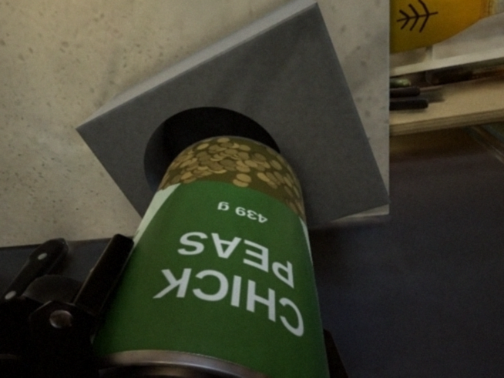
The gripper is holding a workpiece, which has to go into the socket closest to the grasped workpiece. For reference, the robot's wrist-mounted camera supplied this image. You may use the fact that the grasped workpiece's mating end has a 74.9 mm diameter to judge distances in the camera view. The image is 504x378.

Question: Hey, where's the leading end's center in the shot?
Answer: (230, 197)

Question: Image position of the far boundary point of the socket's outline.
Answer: (202, 226)

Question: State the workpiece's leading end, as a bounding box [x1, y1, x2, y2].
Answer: [164, 135, 301, 248]

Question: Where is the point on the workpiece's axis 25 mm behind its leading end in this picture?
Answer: (226, 227)

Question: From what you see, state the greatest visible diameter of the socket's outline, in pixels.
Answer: 142

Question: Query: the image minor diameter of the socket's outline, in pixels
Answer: 120

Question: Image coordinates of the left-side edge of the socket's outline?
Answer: (143, 158)

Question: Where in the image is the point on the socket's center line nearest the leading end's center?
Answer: (211, 176)

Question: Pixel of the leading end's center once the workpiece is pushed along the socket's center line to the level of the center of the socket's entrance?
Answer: (231, 194)

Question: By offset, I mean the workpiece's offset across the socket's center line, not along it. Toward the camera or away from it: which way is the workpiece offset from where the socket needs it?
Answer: Away

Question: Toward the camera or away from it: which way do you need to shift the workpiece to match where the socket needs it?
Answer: Toward

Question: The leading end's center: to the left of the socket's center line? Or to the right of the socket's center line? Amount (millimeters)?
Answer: 12.5 mm right
